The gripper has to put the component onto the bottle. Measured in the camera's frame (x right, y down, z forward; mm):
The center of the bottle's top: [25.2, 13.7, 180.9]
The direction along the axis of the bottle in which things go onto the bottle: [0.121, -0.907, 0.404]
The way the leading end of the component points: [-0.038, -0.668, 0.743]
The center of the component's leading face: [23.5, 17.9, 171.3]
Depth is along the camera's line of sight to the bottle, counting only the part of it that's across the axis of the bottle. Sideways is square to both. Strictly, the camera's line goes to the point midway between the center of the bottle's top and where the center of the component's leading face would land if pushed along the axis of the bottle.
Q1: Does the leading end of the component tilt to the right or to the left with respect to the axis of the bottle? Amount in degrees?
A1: 11° left
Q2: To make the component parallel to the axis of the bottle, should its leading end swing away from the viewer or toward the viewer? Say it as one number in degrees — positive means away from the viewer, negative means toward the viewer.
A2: -23
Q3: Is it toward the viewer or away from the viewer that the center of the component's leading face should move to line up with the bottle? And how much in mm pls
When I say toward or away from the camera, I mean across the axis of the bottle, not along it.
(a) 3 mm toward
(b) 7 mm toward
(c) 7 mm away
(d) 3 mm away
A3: c
